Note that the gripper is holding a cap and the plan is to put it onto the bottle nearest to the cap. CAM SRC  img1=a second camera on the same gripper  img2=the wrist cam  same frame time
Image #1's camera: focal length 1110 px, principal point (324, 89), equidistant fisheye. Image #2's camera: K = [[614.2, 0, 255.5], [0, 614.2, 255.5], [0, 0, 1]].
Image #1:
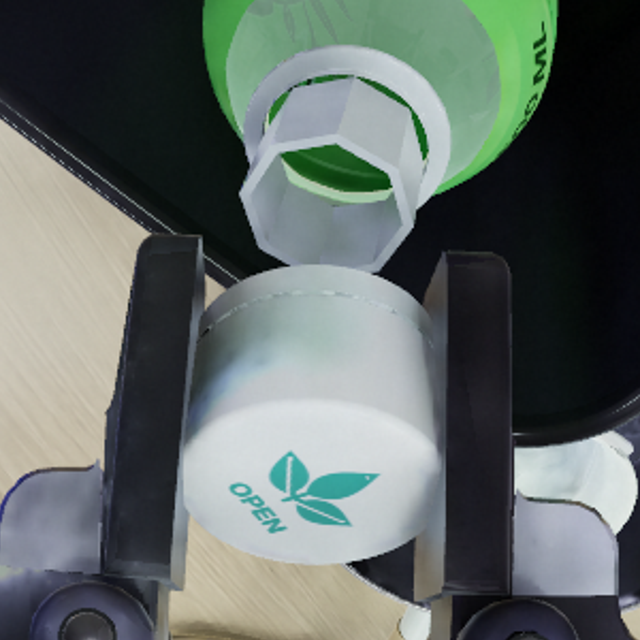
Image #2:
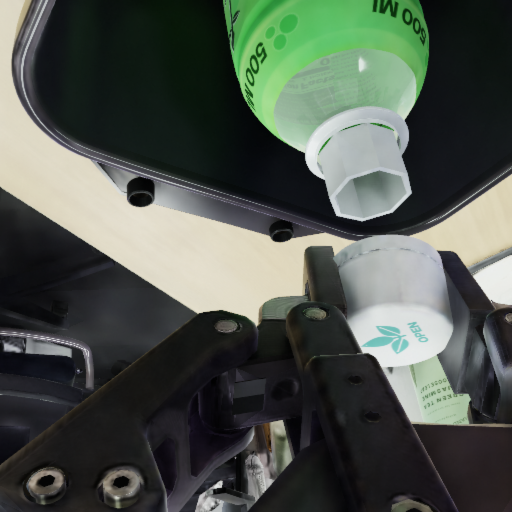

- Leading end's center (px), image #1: (315, 354)
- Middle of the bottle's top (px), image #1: (326, 209)
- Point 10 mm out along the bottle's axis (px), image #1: (314, 251)
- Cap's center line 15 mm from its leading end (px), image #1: (313, 452)
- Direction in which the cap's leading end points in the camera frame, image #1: [0.01, -0.54, 0.84]
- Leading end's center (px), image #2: (383, 270)
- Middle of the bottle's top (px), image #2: (370, 195)
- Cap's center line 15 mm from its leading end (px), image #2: (389, 318)
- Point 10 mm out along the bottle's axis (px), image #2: (378, 223)
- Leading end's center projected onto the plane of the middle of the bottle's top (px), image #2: (361, 190)
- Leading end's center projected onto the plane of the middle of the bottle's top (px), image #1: (347, 228)

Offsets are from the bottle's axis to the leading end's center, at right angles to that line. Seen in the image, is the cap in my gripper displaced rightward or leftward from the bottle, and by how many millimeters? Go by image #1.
Rightward, 3.6 mm

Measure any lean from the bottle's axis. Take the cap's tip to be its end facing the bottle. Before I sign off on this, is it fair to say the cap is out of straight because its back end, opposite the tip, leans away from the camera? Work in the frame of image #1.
Yes

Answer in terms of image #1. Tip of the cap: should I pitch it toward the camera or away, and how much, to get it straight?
Away, 4°

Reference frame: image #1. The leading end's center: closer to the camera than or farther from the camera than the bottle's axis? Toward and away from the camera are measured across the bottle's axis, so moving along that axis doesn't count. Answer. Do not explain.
Farther

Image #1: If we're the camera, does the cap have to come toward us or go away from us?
toward us

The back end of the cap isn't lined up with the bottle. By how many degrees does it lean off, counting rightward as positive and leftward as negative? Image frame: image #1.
+9°

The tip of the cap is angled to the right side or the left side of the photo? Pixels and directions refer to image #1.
It is angled to the left side.
